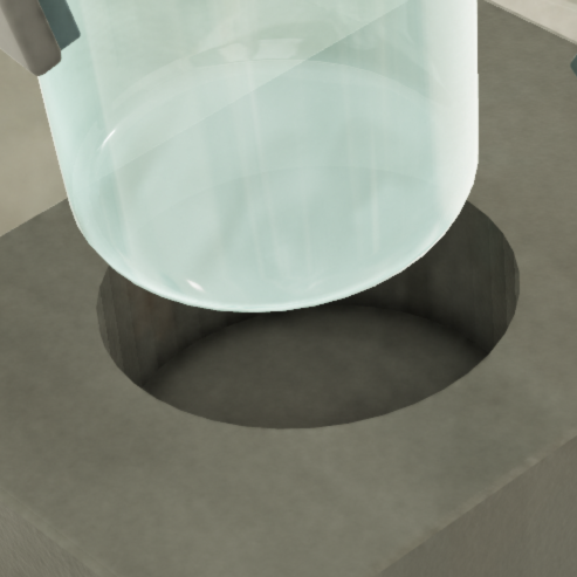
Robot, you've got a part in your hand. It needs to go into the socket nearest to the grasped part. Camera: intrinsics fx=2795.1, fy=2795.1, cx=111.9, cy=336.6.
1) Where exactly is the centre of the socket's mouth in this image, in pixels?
[306, 289]
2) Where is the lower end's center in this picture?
[273, 180]
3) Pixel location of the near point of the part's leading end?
[287, 316]
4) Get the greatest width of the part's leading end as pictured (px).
400 px
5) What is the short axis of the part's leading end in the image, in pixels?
258 px
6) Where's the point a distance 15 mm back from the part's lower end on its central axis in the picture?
[261, 87]
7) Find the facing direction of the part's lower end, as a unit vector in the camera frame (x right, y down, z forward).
[0.13, 0.72, 0.68]
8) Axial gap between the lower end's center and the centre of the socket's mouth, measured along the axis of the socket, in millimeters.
13.4 mm
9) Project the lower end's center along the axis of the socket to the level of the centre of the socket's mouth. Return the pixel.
[282, 265]
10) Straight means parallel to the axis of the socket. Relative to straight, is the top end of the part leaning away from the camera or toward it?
It leans 5 degrees toward the camera.
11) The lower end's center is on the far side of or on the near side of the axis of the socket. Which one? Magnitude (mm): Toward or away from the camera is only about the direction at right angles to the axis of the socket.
Far side, 5.5 mm
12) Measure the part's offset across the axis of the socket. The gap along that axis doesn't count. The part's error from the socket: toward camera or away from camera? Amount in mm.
Away from camera, 5.5 mm.
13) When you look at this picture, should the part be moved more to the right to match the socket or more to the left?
right
